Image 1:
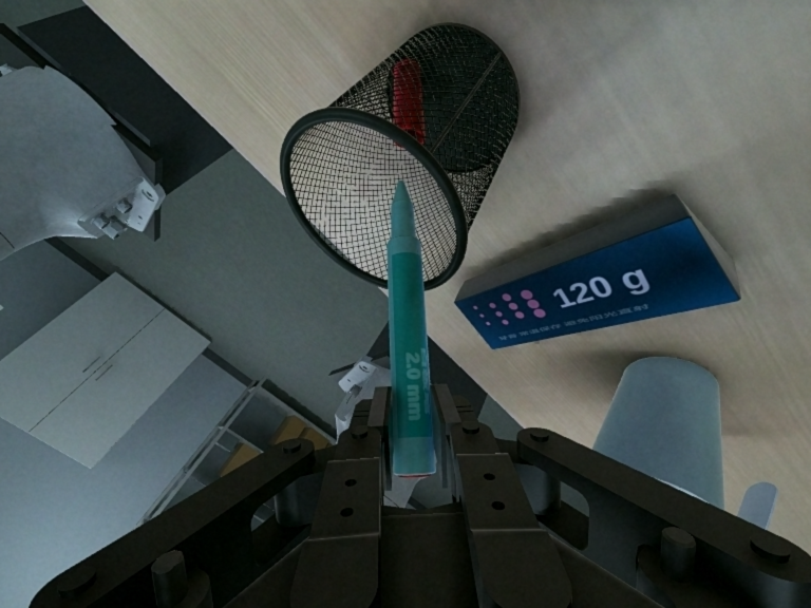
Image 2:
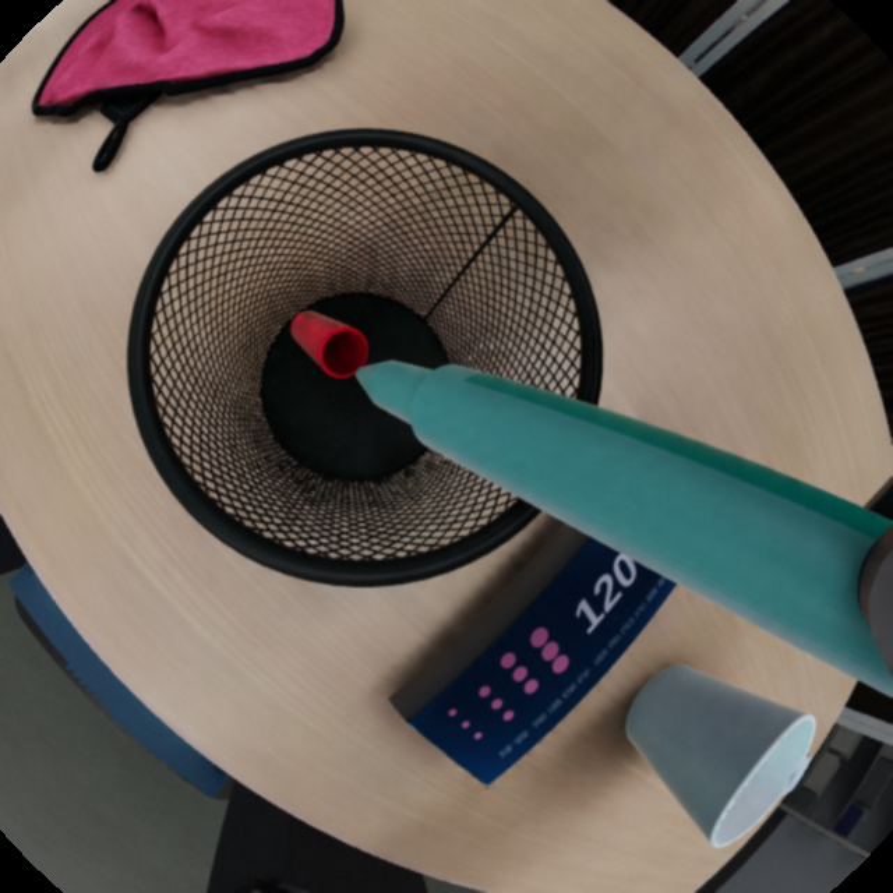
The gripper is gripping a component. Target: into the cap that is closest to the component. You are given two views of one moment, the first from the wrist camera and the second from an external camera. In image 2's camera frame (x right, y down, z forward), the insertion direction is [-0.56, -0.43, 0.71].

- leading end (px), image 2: [360, 373]
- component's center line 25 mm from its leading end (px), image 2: [415, 394]
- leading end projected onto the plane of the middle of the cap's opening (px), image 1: [399, 140]
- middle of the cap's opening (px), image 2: [344, 353]
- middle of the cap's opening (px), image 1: [409, 139]
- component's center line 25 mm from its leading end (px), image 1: [402, 225]
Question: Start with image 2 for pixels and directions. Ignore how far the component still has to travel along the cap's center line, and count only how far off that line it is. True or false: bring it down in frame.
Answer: True
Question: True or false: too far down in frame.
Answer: False
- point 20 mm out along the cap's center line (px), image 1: [410, 174]
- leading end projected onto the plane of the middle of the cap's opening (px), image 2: [330, 350]
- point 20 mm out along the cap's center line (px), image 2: [371, 371]
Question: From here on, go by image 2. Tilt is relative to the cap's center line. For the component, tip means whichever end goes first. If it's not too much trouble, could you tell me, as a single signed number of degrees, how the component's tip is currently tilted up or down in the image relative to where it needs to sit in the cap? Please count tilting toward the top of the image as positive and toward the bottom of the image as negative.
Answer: -6°
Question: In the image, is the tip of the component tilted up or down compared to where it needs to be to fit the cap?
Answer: down
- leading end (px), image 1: [400, 181]
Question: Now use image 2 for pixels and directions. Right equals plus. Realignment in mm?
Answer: 4 mm
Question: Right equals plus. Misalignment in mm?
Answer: -4 mm
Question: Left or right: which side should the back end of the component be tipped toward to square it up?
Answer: Left
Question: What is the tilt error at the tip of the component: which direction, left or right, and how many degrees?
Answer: Left, 4°
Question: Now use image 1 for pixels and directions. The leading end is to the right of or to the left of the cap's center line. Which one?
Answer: left
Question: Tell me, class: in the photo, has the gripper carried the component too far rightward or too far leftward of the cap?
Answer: It has carried it too far leftward.
